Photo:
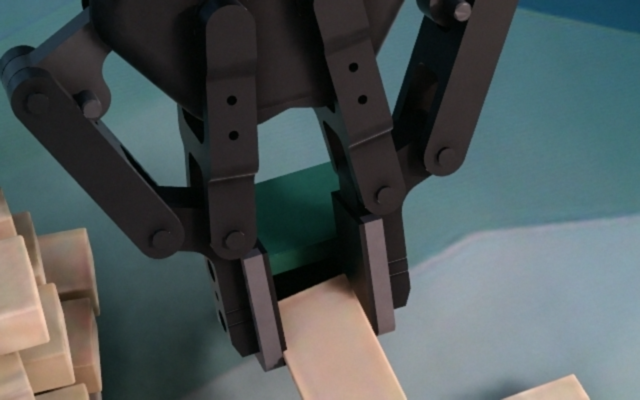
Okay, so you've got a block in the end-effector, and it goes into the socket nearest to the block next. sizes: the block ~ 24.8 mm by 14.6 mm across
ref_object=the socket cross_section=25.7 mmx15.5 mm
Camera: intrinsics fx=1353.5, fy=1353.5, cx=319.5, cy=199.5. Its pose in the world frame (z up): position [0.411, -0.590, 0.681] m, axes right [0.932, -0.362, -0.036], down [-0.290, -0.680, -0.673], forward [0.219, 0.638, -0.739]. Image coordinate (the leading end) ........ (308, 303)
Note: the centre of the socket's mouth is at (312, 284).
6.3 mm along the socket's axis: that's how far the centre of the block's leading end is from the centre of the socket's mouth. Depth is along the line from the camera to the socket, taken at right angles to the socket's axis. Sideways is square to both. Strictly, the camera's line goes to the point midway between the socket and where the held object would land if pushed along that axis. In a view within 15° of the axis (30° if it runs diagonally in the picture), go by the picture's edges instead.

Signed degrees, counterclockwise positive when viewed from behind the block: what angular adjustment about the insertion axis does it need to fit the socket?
-11

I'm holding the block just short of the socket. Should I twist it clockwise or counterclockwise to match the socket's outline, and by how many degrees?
Clockwise, 11 degrees.

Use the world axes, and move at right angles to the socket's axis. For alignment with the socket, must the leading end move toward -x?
No

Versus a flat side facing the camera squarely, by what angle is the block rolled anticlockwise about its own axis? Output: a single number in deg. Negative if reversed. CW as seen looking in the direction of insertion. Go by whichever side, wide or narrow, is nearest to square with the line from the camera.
-3

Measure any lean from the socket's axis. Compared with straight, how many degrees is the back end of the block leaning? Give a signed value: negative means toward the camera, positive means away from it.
+14°

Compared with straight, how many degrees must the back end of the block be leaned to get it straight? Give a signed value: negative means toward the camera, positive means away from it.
-14°

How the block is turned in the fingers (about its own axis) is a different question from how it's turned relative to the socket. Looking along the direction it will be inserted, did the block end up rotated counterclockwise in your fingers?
Yes

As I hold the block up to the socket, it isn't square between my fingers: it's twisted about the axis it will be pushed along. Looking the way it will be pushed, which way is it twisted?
Counterclockwise

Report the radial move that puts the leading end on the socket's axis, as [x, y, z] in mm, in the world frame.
[3.6, 0.1, 0.4]

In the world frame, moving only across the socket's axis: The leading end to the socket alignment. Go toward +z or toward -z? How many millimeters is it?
0 mm

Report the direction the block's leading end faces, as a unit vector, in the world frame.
[0.01, 1.00, 0.04]

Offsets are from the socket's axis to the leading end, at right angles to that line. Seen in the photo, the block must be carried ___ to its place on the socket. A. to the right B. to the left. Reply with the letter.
A

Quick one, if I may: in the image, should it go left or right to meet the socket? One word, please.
right

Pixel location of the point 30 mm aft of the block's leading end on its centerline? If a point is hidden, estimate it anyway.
(347, 388)

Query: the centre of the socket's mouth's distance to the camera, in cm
38.4 cm

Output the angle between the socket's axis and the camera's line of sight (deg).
42°

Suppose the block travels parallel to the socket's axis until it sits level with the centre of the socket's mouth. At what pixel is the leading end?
(300, 290)

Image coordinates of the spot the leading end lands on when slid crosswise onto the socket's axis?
(320, 297)
